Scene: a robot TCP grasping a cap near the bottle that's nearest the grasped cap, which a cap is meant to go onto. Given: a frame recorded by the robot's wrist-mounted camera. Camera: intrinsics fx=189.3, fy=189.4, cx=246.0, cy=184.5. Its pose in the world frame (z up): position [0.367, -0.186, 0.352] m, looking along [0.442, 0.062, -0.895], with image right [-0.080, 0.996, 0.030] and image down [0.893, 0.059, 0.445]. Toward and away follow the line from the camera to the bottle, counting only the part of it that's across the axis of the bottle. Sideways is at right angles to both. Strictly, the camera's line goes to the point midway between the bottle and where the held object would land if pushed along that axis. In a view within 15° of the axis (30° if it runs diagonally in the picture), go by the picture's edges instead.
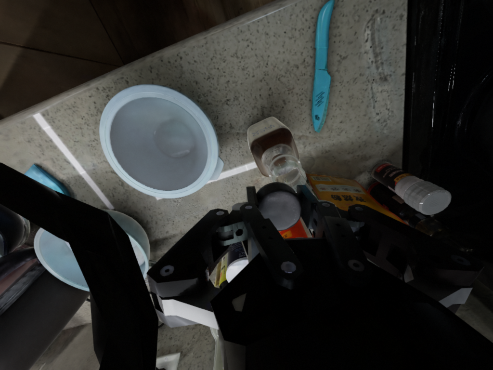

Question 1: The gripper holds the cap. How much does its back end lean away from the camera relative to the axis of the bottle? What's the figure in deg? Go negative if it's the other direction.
-5

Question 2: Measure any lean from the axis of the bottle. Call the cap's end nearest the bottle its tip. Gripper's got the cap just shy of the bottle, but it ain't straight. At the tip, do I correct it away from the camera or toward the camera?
Toward

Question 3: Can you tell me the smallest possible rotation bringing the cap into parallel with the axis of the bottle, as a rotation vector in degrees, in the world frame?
[-1, 6, 0]

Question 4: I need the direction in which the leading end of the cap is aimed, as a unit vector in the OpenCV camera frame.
[-0.03, -0.35, 0.94]

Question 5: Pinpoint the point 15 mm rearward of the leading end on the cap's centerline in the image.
[278, 210]

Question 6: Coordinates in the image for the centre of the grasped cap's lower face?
[275, 202]

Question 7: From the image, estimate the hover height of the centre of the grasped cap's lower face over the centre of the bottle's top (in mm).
31.3 mm

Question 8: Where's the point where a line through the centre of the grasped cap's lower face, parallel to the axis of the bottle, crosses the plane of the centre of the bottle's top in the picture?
[270, 186]

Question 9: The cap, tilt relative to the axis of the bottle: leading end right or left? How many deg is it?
Left, 2°

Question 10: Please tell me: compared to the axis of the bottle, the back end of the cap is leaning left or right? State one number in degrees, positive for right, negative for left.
2

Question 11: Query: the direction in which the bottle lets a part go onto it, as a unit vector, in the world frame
[0.00, 0.00, -1.00]

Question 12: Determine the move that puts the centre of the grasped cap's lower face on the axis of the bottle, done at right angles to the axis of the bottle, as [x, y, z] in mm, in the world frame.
[-8.2, 19.4, 0.0]

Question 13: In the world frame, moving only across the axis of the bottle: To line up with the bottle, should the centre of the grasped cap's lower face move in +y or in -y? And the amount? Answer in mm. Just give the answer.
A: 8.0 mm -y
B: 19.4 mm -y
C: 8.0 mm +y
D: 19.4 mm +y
D

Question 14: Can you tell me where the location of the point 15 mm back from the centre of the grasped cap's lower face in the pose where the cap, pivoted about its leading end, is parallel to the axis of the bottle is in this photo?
[278, 211]
